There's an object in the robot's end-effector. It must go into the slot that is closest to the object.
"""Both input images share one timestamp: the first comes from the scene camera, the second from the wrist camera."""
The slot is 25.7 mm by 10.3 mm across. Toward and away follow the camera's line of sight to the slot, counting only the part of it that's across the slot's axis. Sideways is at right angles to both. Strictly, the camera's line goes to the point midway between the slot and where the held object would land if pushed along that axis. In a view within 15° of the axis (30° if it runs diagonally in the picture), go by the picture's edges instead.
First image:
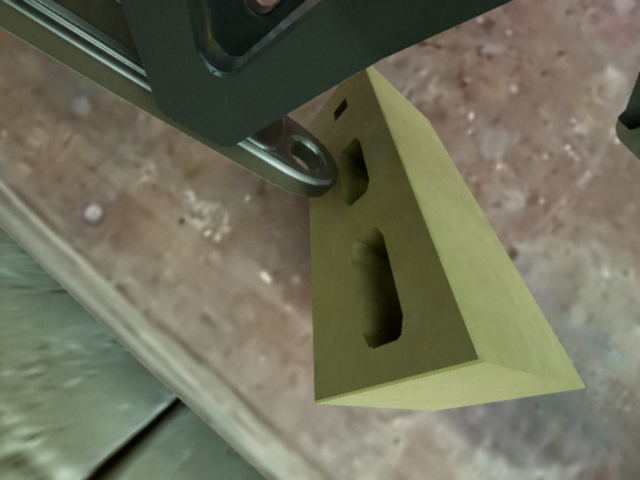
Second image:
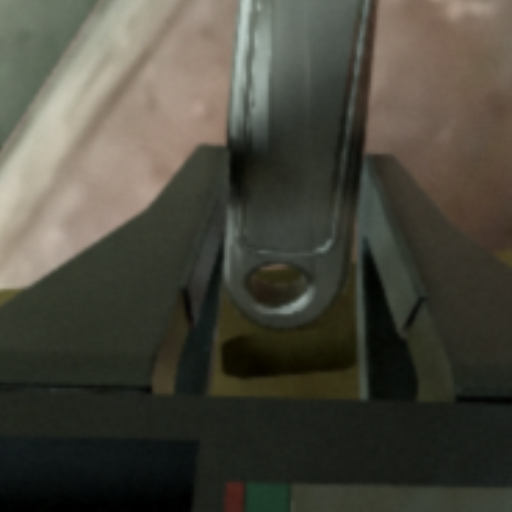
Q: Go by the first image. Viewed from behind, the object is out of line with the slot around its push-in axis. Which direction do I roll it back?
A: Counterclockwise
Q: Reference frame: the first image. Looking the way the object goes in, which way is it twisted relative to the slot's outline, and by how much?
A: Clockwise, 5°
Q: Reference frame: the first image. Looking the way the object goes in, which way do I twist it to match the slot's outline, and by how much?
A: Counterclockwise, 5°
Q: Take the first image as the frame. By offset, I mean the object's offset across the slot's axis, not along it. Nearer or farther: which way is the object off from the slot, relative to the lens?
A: Farther
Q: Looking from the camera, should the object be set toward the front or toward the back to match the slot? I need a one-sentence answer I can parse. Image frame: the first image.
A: It should be set toward the front.
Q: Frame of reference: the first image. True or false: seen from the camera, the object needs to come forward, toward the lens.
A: True
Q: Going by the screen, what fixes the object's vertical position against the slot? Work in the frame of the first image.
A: Bring it higher
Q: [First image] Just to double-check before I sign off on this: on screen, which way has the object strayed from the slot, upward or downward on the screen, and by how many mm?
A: Downward, 5.5 mm
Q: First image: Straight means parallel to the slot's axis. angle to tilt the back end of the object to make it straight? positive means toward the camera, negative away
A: +4°
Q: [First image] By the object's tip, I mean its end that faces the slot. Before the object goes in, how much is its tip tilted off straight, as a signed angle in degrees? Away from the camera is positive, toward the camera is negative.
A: -4°
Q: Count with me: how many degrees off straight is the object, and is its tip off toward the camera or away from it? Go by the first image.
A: 4 degrees, toward the camera.
